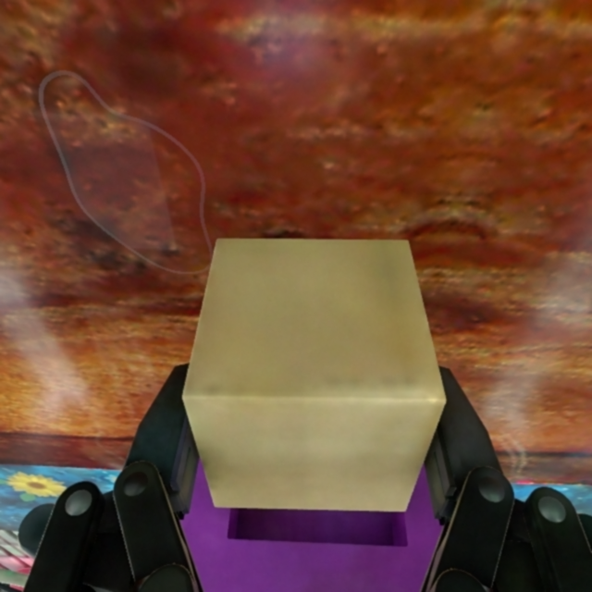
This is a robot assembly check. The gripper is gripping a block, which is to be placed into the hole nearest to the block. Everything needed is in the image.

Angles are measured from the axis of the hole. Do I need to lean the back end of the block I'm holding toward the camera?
Yes.
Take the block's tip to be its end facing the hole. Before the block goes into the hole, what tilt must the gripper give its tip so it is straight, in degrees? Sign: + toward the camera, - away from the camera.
-3.0°
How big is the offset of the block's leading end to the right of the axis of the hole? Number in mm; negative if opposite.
-4
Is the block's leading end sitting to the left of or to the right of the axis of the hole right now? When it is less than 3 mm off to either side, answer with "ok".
Left
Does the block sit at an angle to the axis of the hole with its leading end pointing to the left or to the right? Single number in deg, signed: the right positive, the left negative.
1.0
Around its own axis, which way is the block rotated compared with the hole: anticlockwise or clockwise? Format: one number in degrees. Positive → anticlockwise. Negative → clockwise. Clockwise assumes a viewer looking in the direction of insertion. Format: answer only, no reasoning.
0.8
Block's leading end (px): (309, 426)
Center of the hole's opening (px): (317, 456)
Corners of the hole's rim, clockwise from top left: (245, 385), (390, 390), (408, 546), (226, 538)
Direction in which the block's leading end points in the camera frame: [0.00, 0.72, 0.70]
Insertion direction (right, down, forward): [-0.01, 0.68, 0.73]
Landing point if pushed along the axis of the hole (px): (307, 456)
